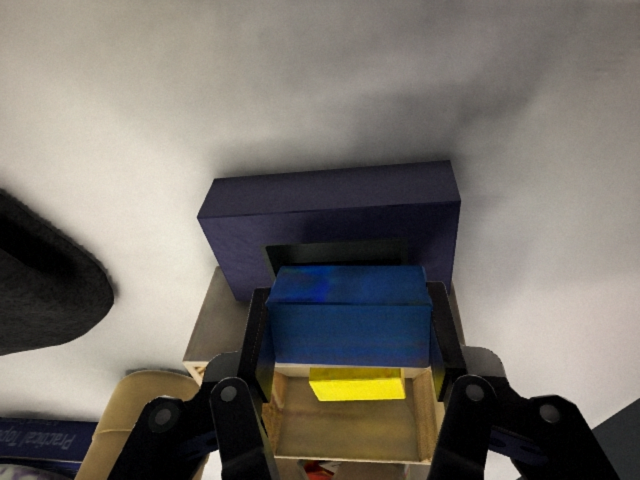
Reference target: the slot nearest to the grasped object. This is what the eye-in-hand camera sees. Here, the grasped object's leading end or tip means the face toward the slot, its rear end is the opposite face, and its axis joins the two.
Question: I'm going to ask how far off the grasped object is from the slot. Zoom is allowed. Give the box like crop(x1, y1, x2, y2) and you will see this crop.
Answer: crop(220, 130, 520, 430)
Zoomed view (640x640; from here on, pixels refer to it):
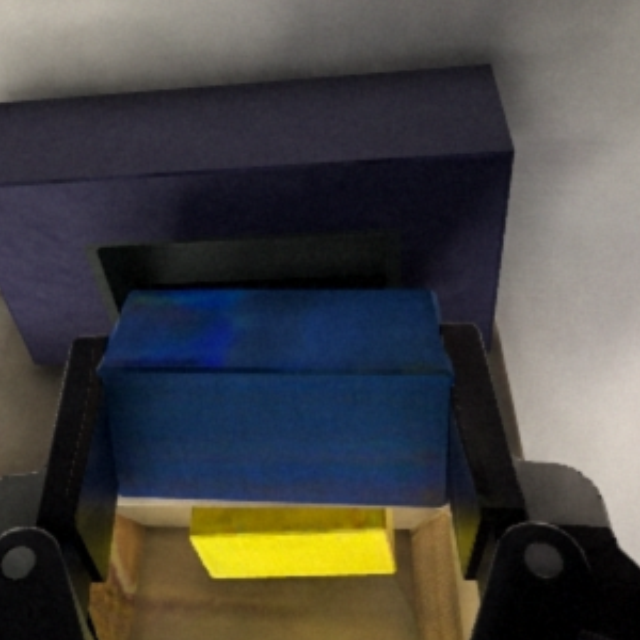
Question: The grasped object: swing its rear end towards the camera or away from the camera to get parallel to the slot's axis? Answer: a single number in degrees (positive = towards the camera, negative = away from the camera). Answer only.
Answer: -18
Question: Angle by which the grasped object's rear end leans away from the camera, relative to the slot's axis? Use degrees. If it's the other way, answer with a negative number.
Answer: -18
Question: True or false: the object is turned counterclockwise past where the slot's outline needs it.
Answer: False
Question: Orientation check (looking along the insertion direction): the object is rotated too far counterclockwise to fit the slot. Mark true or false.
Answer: False
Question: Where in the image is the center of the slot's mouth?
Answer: (247, 289)
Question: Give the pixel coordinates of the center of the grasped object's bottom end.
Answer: (281, 350)
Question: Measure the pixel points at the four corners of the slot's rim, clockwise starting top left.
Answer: (95, 247), (389, 232), (390, 329), (126, 337)
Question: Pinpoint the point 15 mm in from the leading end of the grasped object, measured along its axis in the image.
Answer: (277, 396)
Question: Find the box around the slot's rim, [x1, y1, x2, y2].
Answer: [95, 232, 390, 337]
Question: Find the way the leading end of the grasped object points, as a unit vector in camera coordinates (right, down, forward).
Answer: [0.13, -0.43, 0.89]
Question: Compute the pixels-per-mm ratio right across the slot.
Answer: 4.7
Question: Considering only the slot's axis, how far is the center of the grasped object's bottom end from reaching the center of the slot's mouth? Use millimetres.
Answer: 16 mm
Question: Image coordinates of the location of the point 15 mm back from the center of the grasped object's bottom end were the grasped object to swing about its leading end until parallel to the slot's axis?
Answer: (279, 414)
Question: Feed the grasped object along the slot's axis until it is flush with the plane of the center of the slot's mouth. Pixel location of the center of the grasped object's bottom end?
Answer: (283, 291)
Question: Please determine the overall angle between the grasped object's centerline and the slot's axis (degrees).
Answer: 18
